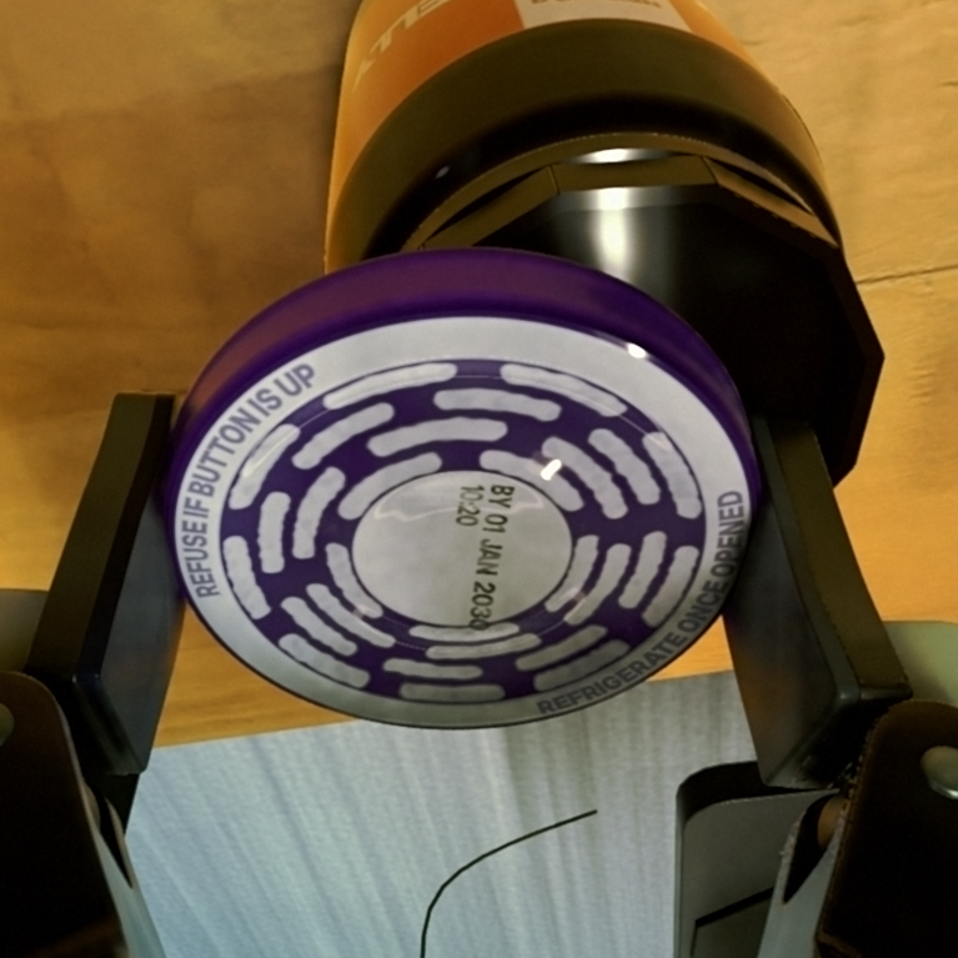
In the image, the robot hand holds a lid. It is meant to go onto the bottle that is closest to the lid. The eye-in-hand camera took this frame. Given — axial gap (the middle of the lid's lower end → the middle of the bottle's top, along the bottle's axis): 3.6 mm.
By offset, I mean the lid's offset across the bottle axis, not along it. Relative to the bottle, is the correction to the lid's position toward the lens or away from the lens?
Toward the lens
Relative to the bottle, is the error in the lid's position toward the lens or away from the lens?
Away from the lens
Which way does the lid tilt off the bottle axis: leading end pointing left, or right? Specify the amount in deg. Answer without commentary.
1 deg right
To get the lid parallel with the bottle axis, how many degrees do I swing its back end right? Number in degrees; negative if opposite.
1
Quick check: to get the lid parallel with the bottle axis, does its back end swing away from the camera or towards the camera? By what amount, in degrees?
2 deg towards
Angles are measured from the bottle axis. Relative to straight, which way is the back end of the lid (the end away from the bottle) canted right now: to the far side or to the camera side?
Far side
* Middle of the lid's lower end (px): [459, 502]
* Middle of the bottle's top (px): [618, 429]
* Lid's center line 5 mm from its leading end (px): [461, 532]
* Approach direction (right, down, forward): [-0.03, -0.63, 0.78]
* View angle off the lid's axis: 43 deg
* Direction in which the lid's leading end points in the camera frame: [-0.01, -0.66, 0.75]
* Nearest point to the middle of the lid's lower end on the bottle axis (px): [623, 448]
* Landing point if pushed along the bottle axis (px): [458, 483]
